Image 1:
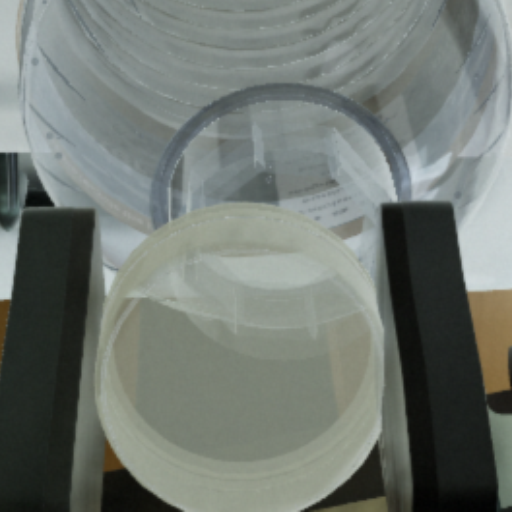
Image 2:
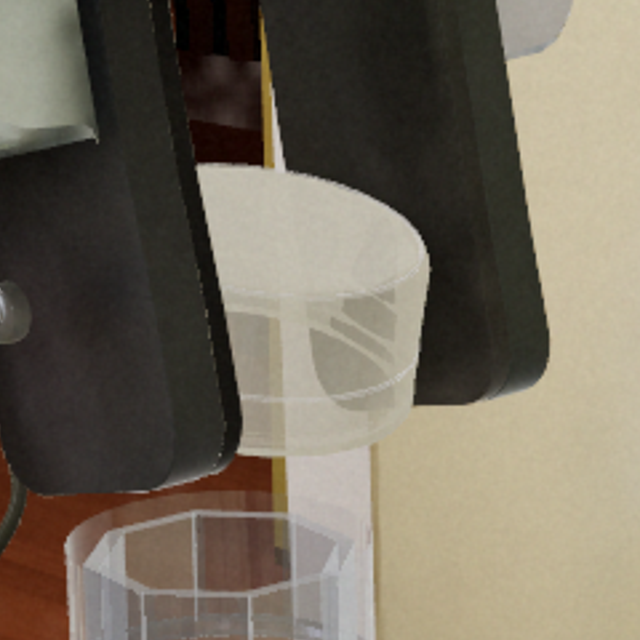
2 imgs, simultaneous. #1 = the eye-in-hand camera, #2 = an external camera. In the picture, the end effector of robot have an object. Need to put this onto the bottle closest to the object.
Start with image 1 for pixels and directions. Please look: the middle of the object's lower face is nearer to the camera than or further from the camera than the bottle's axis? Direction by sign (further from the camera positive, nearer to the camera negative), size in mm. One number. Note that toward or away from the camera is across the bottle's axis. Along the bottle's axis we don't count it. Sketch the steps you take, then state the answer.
Image 1: leading end at [242, 340], bottle at [287, 252]
Image 2: leading end at [243, 376], bottle at [219, 552]
Let g be the gap along the axis, d the offset away from image 1's camera, and s the offset to the right in image 1
s ≈ -5.2 mm
In image 1 it looks 7.9 mm out along the axis: 0.48 g + 0.88 d + 0.03 s = 7.9
In image 2 it looks 14.1 mm out along the axis: 0.94 g + 0.24 d - 0.23 s = 14.1
Solving: g = 13.2 mm, d = 1.9 mm
Answer: 1.9
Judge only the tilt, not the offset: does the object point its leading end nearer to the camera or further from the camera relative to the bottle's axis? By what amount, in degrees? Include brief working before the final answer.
Leading end at [242, 340]
10 mm back along its center line: [244, 374]
If it were straight, that would be at [246, 398]
The difference has a component of 21.7 px nearer to the camera
At about 9.3 px/mm, that's 21.7 / 9.3 = 2.3 mm
Its tail end leans asin(2.3 / 10) = 13° that way, so its leading end points further from the camera
Answer: Further, 13°
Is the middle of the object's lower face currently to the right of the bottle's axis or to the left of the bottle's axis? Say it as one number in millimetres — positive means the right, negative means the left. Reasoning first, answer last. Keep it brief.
Leading end at [242, 340], bottle at [287, 252]
Gap along the axis ≈ 13.2 mm
Pushed straight on, it lands at [238, 273]
Its miss has a component of 50.6 px to the left
Scale that way ≈ 9.72 px/mm
Offset = 50.6 / 9.72 = 5.2 mm
Answer: -5.2
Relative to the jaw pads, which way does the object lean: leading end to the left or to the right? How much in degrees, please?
0°
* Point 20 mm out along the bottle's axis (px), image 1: [299, 355]
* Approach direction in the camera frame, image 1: [-0.10, -0.40, 0.91]
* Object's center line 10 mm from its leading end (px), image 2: [260, 264]
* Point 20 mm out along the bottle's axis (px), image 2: [211, 312]
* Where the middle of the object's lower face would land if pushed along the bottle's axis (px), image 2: [248, 531]
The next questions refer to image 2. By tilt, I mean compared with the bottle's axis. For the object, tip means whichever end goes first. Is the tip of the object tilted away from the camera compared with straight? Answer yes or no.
yes
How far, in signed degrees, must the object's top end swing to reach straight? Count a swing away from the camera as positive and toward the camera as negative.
+10°
